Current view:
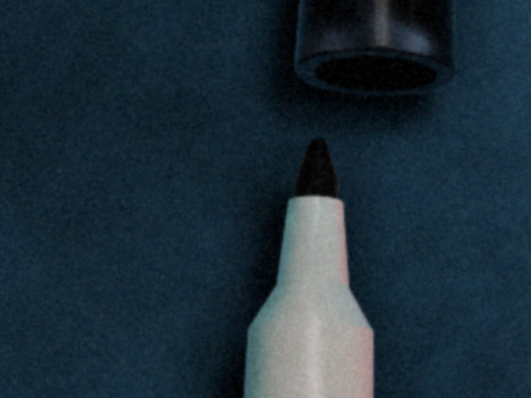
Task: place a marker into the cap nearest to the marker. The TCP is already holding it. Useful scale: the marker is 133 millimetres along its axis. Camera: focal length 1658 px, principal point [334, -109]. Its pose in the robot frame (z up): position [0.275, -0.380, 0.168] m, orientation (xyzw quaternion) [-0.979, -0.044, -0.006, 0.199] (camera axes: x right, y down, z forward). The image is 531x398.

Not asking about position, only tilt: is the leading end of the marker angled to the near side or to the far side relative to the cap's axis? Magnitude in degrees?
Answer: Far side, 0.3 deg

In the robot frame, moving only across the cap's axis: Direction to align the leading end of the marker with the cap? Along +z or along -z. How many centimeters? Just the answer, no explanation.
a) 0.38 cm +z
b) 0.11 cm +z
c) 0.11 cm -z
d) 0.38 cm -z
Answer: d

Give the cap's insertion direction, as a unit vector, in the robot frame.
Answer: [-0.05, 1.00, 0.00]

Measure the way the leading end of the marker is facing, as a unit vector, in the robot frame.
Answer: [-0.05, 1.00, 0.00]

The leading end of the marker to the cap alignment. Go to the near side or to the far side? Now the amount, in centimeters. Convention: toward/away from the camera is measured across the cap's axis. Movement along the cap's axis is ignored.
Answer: Far side, 0.40 cm

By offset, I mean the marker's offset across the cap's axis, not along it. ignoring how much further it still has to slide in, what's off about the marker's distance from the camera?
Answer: it's too close
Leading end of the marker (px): [318, 140]
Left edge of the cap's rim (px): [313, 71]
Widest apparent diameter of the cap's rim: 123 px
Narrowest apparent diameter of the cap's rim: 35 px
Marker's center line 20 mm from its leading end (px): [310, 353]
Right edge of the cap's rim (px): [437, 76]
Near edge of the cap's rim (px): [377, 55]
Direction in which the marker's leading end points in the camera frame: [0.03, -0.92, 0.39]
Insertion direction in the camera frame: [0.04, -0.92, 0.39]
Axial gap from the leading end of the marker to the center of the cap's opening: 0.81 cm
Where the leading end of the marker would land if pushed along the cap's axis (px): [321, 60]
